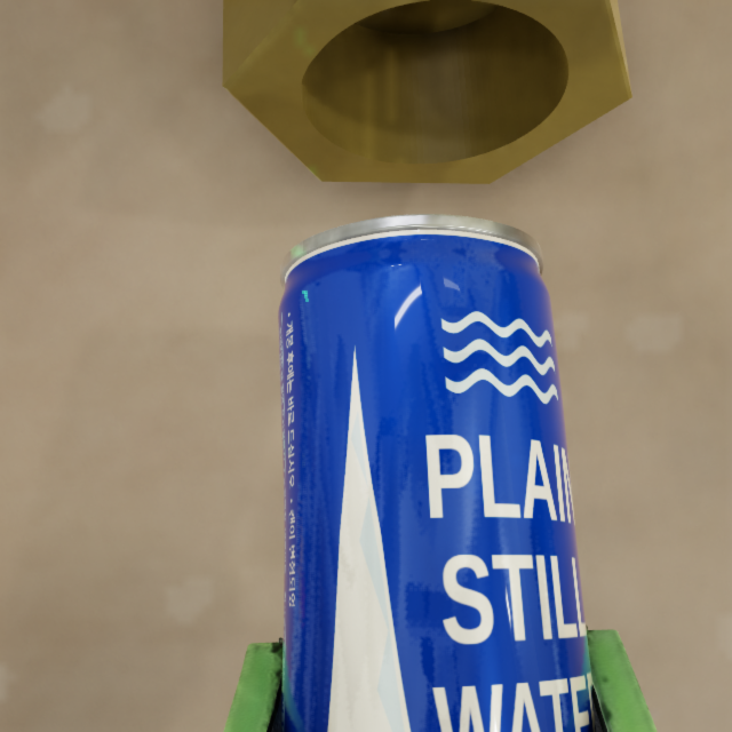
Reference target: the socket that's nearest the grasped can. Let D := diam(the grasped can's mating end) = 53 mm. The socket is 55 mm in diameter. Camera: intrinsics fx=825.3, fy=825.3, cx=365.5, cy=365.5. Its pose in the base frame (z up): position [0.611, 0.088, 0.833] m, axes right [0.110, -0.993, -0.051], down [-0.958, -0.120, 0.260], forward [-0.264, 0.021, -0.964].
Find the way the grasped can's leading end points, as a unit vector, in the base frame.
[0.83, 0.15, -0.53]
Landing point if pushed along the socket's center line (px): [400, 108]

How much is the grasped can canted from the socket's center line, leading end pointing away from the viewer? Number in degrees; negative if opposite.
0

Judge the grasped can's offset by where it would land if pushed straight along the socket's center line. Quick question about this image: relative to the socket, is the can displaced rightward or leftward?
It's displaced leftward.
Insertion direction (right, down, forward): [-0.04, -0.96, 0.29]

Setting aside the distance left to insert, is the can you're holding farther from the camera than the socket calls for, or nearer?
Farther
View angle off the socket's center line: 56°
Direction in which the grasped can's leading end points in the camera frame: [-0.03, -0.96, 0.29]
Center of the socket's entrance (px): [433, 94]

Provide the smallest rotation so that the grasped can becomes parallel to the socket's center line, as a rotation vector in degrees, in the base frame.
[0, 0, 0]
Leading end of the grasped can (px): [410, 269]
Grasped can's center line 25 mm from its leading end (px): [416, 391]
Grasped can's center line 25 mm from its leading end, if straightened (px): [417, 391]

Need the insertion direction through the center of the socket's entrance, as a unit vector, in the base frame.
[0.84, 0.16, -0.52]
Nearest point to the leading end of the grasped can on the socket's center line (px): [445, 259]
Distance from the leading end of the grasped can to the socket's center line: 8.0 mm
